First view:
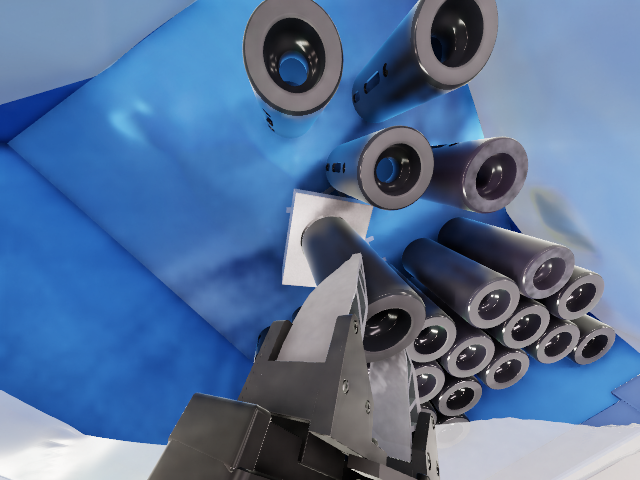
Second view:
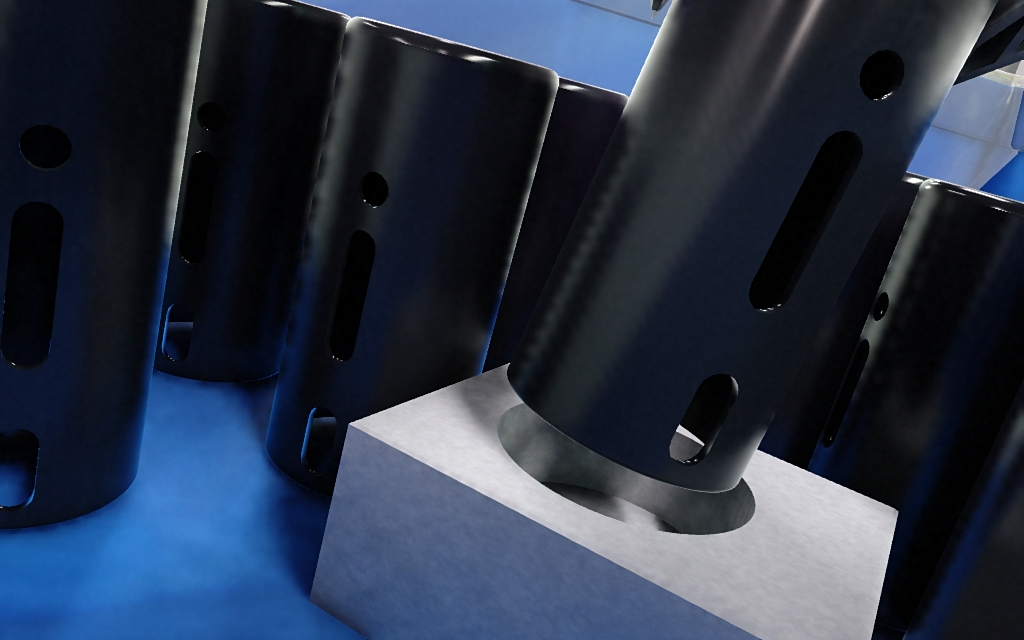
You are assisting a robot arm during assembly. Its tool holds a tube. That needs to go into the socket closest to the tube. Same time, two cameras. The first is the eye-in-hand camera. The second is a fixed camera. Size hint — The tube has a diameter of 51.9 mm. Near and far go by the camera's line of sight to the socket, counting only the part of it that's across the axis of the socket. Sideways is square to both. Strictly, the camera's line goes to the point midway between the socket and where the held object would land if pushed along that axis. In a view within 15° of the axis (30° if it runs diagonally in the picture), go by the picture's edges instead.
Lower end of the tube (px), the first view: (328,241)
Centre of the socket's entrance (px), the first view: (327,241)
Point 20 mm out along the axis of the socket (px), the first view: (331,248)
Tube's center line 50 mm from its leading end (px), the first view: (345,268)
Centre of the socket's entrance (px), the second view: (625,458)
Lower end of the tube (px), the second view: (620,423)
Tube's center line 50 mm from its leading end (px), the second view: (730,200)
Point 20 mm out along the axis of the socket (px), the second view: (653,372)
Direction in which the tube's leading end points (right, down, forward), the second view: [-0.40, 0.89, 0.22]
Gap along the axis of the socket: 0.76 cm
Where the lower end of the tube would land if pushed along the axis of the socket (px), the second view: (610,455)
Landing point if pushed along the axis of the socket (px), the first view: (326,238)

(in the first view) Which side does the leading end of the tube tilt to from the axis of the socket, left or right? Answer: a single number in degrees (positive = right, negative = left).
-0.6

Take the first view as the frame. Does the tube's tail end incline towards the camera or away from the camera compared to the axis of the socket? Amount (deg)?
Away, 9.0°

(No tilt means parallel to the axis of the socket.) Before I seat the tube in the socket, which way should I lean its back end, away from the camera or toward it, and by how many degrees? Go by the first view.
Toward the camera, by 9.0 degrees.

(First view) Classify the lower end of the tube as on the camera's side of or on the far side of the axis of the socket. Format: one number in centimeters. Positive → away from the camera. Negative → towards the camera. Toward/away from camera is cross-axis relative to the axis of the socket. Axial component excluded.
-0.33
